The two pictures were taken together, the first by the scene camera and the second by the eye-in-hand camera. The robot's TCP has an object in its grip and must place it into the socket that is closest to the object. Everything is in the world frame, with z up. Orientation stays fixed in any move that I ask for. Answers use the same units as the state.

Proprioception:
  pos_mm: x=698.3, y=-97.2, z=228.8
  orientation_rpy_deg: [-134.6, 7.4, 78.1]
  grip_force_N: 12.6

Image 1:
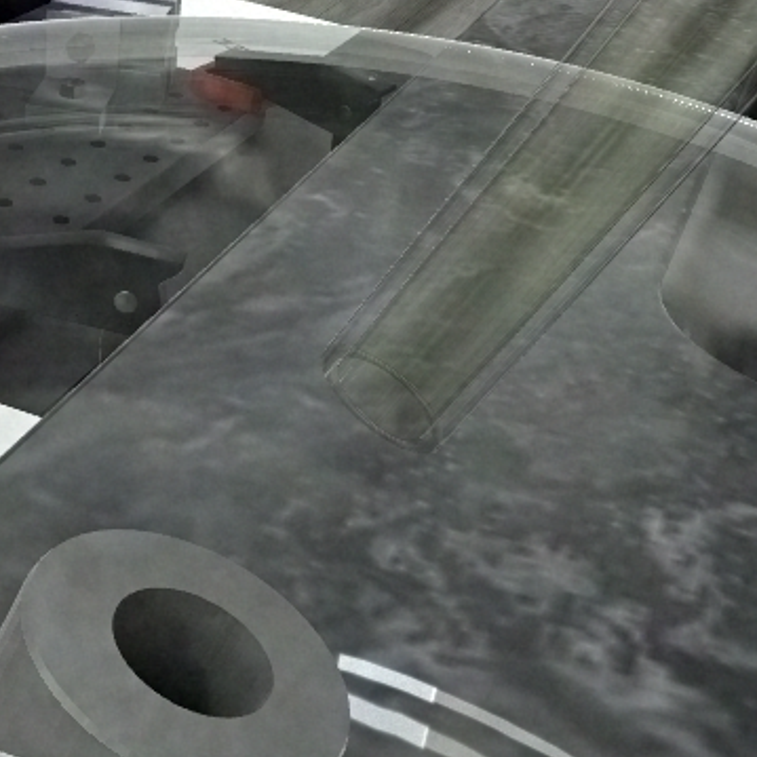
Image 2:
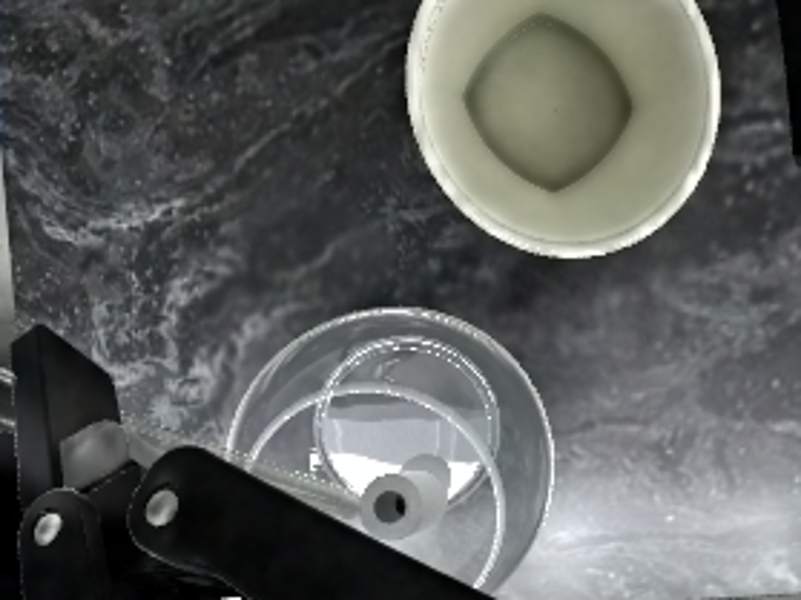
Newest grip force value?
12.6 N
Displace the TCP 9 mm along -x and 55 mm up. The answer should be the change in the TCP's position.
x=-9.0, y=0.0, z=55.0
